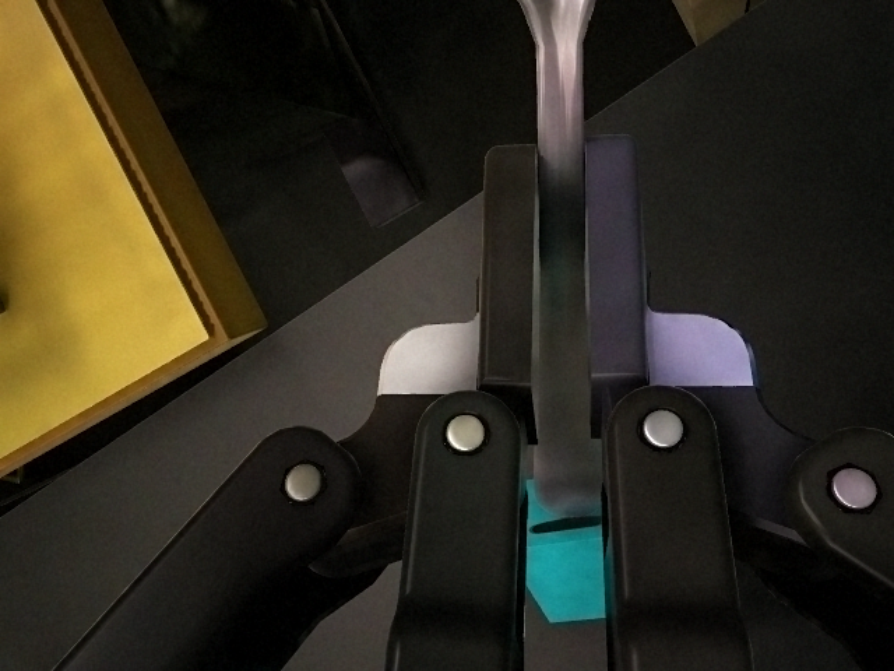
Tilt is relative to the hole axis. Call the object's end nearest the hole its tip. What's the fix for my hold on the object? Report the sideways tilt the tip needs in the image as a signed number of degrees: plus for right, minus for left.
12°
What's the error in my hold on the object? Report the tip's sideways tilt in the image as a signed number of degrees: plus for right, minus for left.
-12°
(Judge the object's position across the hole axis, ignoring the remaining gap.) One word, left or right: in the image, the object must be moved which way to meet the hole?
left
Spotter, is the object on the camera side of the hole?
Yes
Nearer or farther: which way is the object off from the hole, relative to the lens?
Nearer
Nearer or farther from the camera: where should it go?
farther
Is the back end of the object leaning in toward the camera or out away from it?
toward
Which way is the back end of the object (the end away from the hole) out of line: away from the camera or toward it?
Toward it
